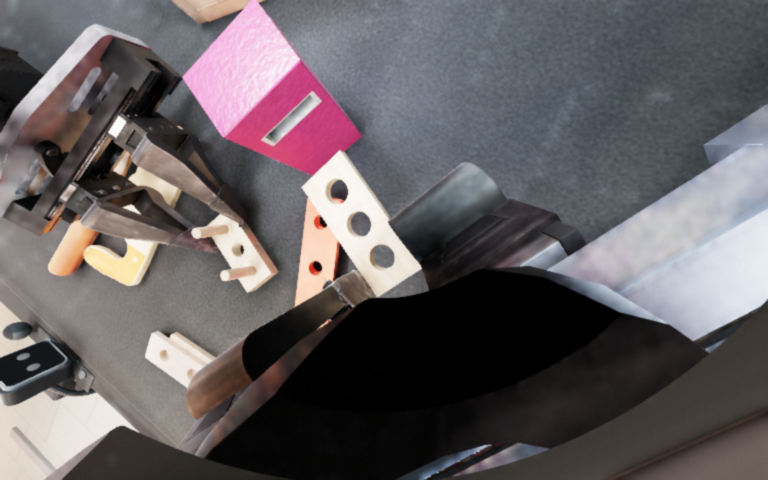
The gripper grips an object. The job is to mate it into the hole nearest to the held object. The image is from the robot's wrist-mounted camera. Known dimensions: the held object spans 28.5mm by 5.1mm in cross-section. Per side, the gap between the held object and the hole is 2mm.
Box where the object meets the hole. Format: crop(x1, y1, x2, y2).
crop(190, 70, 490, 370)
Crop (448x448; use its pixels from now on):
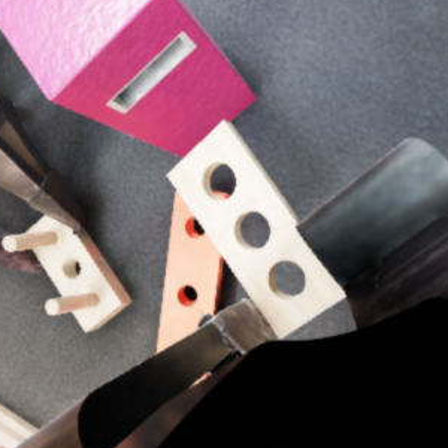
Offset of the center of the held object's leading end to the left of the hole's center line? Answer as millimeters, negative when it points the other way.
1.7
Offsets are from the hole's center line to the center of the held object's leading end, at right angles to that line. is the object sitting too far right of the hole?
no
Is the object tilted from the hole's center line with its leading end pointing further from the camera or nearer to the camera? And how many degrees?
2 degrees nearer
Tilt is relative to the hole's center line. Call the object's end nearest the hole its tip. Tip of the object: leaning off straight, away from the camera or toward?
Toward
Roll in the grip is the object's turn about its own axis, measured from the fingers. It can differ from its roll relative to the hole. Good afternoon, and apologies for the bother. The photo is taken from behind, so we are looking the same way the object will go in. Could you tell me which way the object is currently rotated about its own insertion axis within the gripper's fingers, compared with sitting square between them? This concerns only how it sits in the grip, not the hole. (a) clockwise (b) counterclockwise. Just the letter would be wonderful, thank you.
b
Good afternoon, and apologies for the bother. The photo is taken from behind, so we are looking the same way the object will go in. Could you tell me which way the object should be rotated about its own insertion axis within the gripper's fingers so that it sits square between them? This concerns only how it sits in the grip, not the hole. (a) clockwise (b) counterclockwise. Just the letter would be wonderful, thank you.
a
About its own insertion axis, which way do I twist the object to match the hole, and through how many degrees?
Clockwise, through 8 degrees.
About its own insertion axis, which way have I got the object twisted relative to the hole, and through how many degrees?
Counterclockwise, through 8 degrees.
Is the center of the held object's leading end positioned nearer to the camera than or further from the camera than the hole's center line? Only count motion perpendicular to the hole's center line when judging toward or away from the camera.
Nearer
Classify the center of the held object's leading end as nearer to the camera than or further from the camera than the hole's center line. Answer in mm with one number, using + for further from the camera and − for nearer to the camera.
-3.2
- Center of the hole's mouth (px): (151, 75)
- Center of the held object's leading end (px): (197, 148)
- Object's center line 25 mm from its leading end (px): (239, 208)
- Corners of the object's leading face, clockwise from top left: (166, 174), (223, 119), (230, 122), (174, 175)
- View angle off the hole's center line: 54 degrees
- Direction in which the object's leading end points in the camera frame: [-0.57, -0.82, 0.06]
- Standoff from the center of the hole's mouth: 33.9 mm
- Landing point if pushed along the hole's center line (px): (144, 72)
